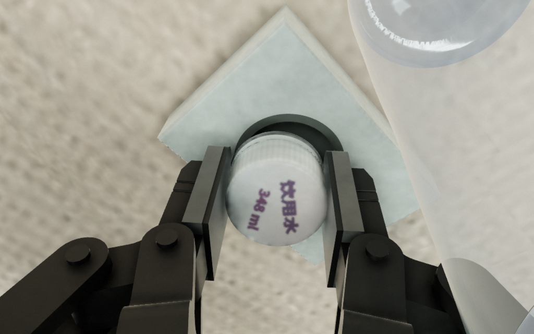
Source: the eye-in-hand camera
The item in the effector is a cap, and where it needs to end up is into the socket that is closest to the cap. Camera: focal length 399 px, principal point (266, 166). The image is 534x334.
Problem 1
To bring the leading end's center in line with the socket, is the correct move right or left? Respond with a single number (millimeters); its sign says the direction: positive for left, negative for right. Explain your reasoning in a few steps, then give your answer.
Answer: Leading end at (276, 174), socket at (288, 162)
Gap along the axis ≈ 9.6 mm
Pushed straight in, it lands at (278, 158)
Its miss has a component of 10.8 px left
Scale that way ≈ 2.84 px/mm
Offset = 10.8 / 2.84 = 3.8 mm
Final answer: -3.8
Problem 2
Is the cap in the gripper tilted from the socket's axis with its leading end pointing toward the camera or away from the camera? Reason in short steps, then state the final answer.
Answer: If it were straight, the cap would be seen about 37° from end-on
It's seen about 28° from end-on
Its back end leans 37 - 28 = 9° toward the camera, so its leading end points away from the camera
Final answer: away
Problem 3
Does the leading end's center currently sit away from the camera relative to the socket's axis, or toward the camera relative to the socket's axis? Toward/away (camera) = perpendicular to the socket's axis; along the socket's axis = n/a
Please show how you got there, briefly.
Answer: Leading end at (276, 174), socket at (288, 162)
Gap along the axis ≈ 9.6 mm
Pushed straight in, it lands at (278, 158)
Its miss has a component of 3.7 px toward the camera
Scale that way ≈ 2.32 px/mm
Offset = 3.7 / 2.32 = 1.6 mm
Final answer: toward
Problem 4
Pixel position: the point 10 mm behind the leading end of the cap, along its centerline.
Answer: (275, 190)
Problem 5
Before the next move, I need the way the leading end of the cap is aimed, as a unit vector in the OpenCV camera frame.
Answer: [0.06, -0.45, 0.89]
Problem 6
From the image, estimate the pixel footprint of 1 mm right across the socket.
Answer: 2.8
